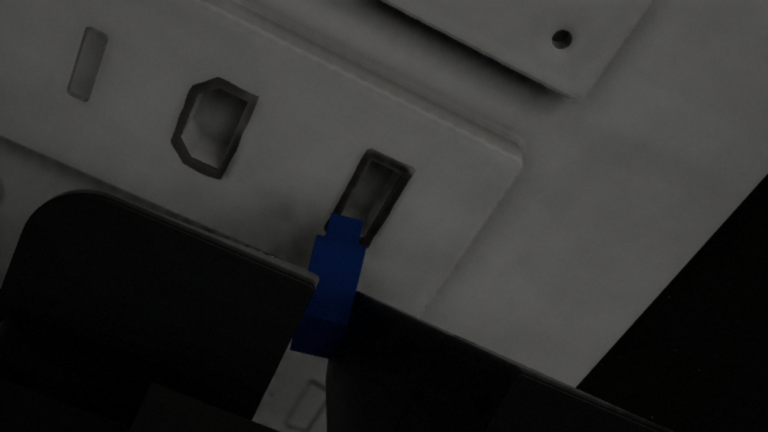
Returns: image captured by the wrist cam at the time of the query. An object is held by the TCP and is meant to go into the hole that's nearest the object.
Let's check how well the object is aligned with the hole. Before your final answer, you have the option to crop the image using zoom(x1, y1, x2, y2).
zoom(210, 100, 470, 360)
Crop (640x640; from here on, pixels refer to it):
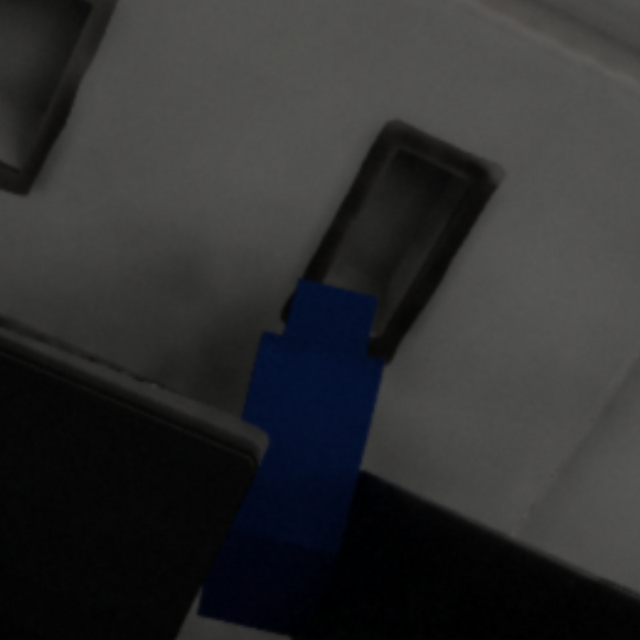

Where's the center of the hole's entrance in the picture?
[387, 248]

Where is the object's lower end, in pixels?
[318, 371]

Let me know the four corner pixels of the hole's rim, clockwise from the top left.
[398, 146], [475, 183], [378, 345], [304, 311]

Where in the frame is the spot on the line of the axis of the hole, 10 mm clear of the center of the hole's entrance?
[377, 308]

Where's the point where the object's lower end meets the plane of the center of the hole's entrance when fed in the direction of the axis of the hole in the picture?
[332, 301]

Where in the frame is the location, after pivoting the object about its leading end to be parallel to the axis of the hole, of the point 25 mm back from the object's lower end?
[279, 559]

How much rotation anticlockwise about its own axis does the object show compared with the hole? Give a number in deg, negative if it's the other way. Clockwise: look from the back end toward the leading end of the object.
+14

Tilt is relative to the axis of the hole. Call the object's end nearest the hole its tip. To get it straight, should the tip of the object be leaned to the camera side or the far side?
Lean it 4° to the far side.

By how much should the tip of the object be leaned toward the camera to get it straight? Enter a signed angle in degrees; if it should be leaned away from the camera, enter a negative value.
-4°

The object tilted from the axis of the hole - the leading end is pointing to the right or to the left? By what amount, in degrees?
Right, 1°

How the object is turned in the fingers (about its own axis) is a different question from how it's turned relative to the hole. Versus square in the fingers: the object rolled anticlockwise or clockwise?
Anticlockwise

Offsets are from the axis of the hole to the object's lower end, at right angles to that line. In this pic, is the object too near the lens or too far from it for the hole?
Too far

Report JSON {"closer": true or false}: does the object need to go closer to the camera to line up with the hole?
{"closer": true}
